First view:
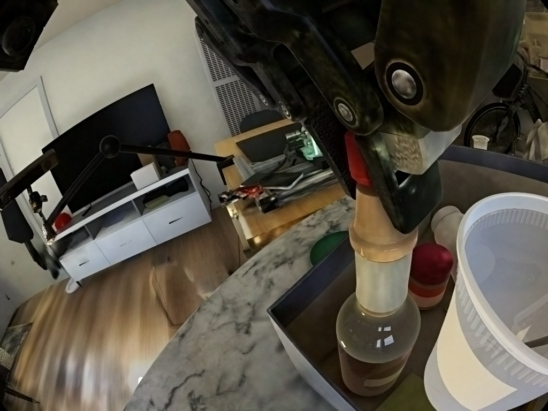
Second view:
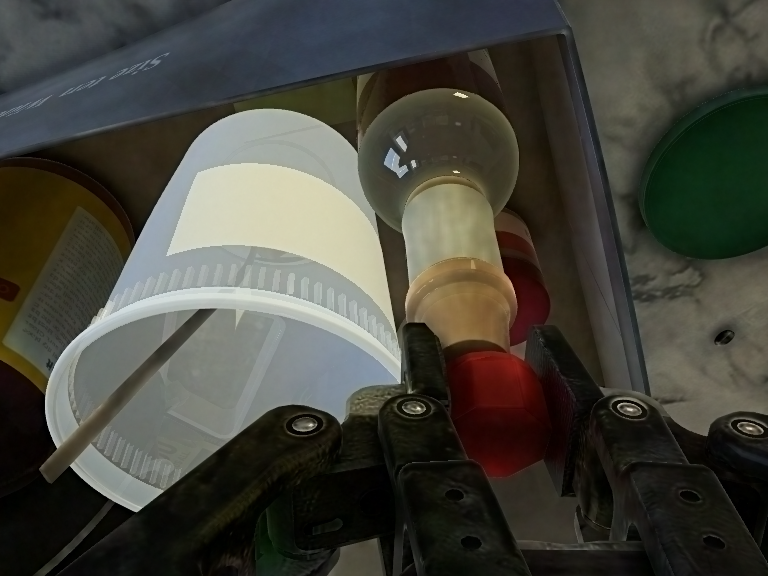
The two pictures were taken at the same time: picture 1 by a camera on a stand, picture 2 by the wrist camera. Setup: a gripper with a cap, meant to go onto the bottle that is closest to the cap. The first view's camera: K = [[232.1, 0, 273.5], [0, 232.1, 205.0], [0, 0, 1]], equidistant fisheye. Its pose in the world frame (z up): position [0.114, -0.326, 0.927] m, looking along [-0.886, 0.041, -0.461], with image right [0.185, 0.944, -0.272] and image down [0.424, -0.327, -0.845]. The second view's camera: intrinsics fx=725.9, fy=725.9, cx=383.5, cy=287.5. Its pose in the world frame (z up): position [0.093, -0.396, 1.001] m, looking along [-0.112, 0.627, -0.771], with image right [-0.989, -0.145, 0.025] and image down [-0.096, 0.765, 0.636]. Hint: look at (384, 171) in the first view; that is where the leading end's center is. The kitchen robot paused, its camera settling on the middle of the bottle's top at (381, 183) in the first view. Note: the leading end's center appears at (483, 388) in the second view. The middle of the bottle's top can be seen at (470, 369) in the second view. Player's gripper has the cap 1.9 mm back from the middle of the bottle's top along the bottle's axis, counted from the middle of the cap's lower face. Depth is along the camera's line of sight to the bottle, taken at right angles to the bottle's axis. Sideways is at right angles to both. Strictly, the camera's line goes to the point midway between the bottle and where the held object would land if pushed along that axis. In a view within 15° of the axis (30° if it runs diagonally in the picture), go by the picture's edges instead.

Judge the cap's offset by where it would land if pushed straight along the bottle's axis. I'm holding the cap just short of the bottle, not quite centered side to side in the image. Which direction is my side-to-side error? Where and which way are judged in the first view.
Rightward.
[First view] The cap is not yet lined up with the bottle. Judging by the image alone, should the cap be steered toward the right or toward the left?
Toward the left
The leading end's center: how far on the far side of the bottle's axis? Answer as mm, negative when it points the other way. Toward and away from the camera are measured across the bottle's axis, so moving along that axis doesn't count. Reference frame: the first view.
5
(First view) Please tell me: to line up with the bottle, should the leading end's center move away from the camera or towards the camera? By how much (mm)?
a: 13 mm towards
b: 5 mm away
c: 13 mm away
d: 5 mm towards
d
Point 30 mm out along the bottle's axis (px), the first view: (369, 89)
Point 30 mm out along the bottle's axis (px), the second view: (489, 486)
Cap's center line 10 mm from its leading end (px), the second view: (489, 425)
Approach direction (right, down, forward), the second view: [-0.03, -0.64, 0.77]
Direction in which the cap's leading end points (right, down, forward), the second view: [-0.02, -0.65, 0.76]
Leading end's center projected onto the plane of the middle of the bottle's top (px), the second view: (482, 382)
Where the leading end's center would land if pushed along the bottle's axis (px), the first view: (385, 176)
